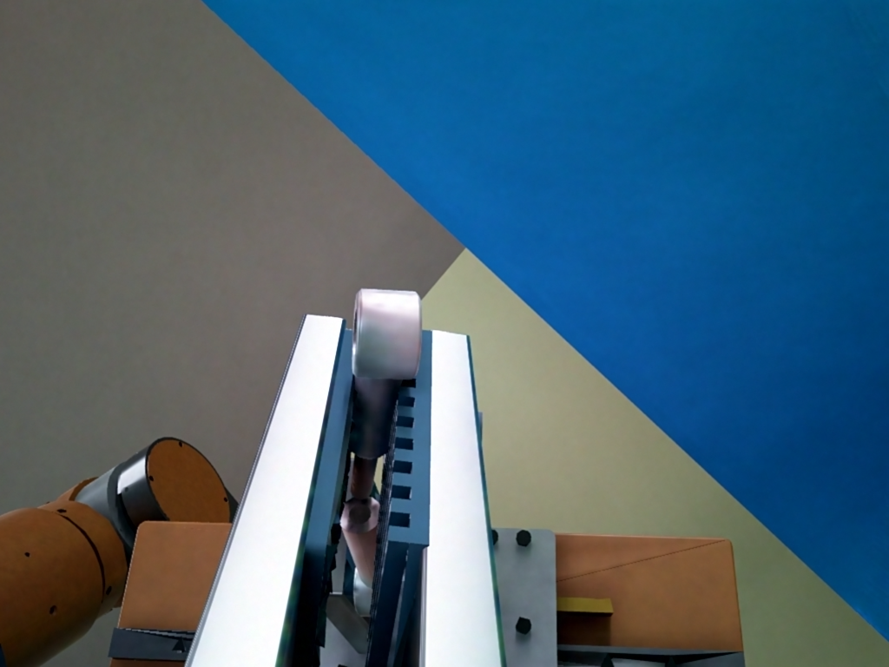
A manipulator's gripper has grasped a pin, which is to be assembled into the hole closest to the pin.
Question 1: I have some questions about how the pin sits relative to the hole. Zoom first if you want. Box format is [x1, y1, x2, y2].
[270, 350, 490, 570]
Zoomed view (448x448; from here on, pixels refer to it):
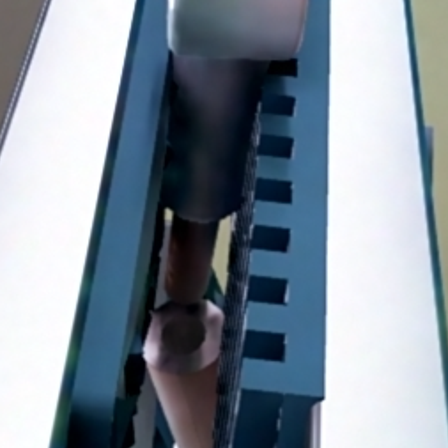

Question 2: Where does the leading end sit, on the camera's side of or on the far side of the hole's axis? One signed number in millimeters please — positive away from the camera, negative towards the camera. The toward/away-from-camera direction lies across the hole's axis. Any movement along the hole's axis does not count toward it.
+3.5

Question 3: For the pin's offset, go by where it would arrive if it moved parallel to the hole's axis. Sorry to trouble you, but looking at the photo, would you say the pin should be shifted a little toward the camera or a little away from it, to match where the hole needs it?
toward

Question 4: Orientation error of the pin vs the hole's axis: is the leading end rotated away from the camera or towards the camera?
Away

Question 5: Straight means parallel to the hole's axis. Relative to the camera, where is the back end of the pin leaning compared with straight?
Toward the camera

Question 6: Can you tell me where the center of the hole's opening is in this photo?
[183, 335]

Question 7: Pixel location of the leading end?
[185, 286]

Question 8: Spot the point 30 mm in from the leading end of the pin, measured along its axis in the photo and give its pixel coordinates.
[223, 48]

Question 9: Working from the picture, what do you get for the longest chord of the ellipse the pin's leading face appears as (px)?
44 px

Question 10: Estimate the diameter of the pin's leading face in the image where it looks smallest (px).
39 px

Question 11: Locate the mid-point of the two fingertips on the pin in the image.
[218, 97]

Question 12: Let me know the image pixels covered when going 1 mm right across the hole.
14.0

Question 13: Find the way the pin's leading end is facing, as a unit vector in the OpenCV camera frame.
[-0.15, 0.62, 0.77]

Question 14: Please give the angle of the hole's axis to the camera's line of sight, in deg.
29°

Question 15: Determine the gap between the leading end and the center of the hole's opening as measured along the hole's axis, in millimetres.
0.6 mm

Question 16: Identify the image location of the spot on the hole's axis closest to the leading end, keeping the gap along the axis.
[182, 331]

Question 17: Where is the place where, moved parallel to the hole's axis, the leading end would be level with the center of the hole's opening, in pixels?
[186, 291]
